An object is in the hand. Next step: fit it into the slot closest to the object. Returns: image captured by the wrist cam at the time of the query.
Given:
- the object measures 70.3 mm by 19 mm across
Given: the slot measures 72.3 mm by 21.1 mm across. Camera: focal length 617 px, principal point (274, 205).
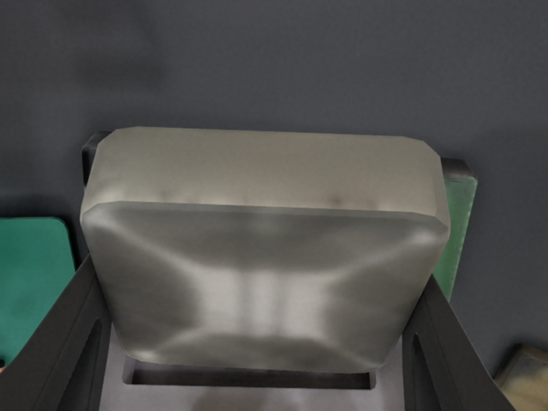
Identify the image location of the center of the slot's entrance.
(250, 352)
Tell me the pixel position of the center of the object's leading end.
(255, 338)
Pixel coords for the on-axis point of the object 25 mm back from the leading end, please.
(257, 296)
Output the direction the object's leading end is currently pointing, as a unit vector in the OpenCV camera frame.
[-0.05, 0.59, 0.80]
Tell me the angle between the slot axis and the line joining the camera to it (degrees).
26
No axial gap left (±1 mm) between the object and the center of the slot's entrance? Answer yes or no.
No
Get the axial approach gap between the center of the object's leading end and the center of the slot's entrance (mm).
9.2
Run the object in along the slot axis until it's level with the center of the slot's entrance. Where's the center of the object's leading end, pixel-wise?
(256, 353)
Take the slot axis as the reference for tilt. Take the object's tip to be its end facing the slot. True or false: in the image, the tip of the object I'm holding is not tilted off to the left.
False
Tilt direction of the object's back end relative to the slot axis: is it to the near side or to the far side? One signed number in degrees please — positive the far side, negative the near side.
-3
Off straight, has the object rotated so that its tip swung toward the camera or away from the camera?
Away from the camera
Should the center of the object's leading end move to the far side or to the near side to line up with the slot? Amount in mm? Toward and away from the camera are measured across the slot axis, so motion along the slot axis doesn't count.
0.3 mm to the far side
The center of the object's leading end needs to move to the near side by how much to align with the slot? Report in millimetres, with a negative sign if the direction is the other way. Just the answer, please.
-0.3
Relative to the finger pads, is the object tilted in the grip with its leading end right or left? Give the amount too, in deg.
0 degrees
